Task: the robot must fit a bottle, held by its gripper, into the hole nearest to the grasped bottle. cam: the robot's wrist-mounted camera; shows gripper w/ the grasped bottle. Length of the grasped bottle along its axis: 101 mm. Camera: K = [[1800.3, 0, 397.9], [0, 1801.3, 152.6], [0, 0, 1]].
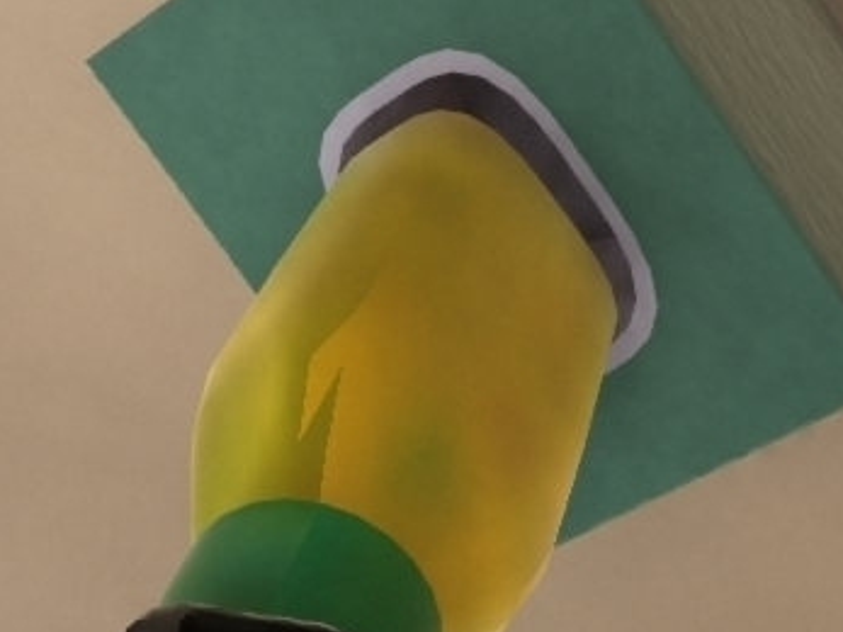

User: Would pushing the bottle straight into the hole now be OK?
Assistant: Not yet. Tilt the bottle's back end 4° to the left and 2° toward the top of the picture, pivoting on its leading end. Then push it straight in.
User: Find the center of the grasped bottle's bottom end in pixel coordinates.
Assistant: (479, 248)
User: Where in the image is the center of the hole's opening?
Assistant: (485, 234)
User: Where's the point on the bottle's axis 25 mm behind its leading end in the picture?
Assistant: (418, 382)
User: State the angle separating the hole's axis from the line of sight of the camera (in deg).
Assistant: 28
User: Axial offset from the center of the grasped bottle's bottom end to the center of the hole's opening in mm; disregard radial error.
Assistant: 4 mm
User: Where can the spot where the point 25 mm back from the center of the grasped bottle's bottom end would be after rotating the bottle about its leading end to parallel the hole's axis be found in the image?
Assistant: (398, 368)
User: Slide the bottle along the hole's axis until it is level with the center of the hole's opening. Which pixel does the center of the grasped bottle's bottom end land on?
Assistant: (490, 231)
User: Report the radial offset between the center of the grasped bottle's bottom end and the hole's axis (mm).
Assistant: 1
